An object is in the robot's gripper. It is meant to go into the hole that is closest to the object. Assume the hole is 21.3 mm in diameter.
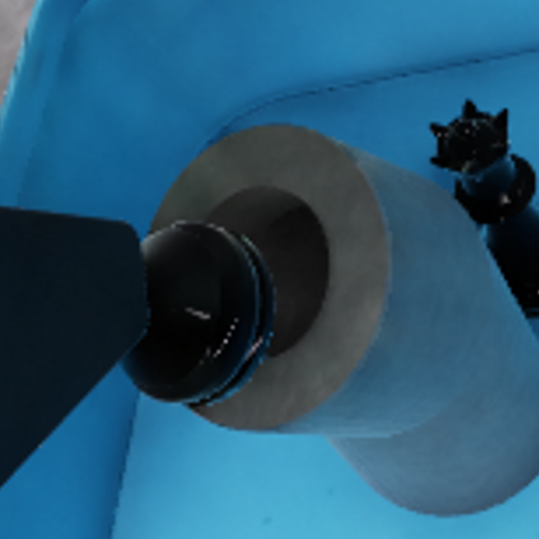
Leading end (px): (212, 317)
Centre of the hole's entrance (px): (254, 272)
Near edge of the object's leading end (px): (275, 331)
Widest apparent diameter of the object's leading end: 178 px
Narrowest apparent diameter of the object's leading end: 123 px
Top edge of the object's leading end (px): (231, 231)
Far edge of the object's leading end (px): (155, 304)
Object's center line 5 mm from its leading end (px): (179, 310)
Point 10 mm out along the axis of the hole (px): (203, 260)
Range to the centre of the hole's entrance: 14.7 cm
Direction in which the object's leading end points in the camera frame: [0.65, 0.25, 0.72]
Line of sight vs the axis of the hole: 36°
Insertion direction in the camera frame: [0.54, 0.23, 0.81]
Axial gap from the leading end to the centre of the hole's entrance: 11 mm
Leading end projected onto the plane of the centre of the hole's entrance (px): (266, 326)
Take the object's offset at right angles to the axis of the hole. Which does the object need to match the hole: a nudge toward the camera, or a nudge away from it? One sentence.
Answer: It needs a nudge away from the camera.
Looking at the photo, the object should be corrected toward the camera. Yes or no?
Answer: No
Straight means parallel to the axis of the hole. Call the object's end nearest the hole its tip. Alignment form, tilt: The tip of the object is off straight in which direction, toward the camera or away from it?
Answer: The tip is off straight by 8° toward the camera.
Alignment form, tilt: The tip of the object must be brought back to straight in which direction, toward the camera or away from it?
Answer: The tip must be brought back 8° away from the camera.
